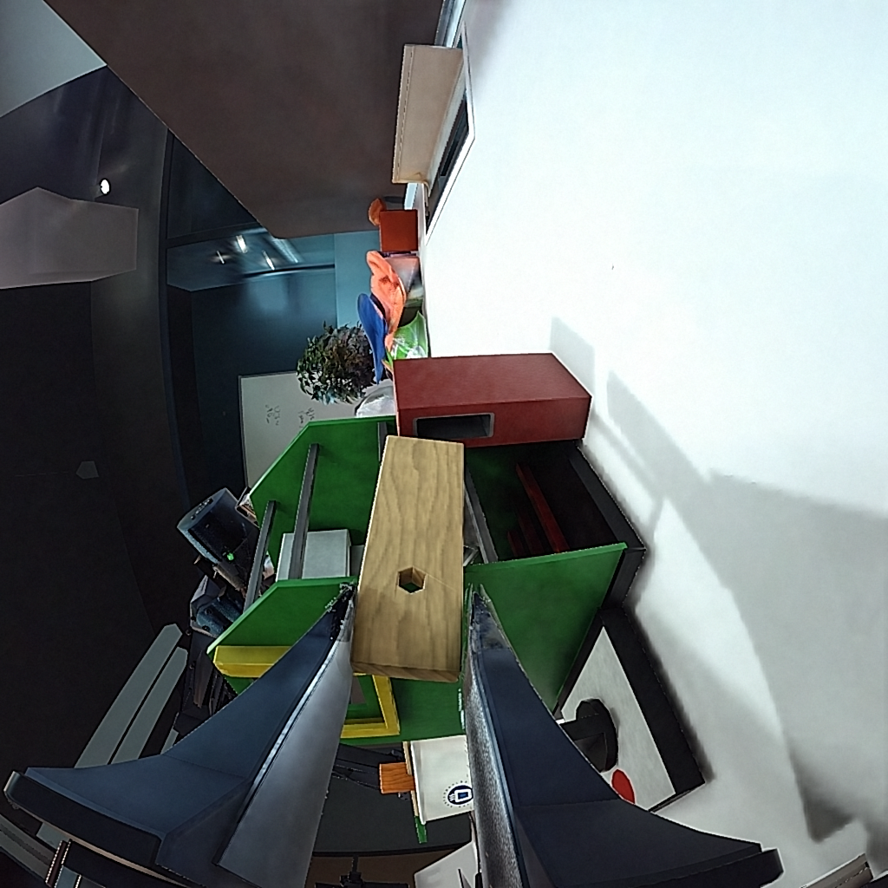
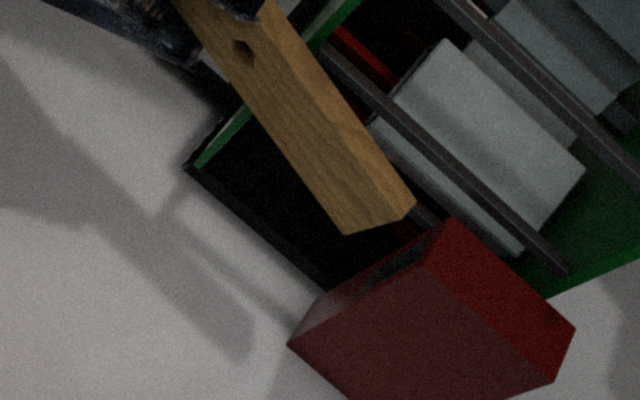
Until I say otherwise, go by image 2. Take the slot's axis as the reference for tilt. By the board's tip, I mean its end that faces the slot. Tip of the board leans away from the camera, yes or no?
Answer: Yes
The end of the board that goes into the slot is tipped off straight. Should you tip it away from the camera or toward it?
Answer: toward
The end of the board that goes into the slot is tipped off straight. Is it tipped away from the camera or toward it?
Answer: away
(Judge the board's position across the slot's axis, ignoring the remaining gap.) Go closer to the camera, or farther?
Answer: Farther.
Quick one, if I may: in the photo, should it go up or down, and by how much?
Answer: Down, 6.6 mm
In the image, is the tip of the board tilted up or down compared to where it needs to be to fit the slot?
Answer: down
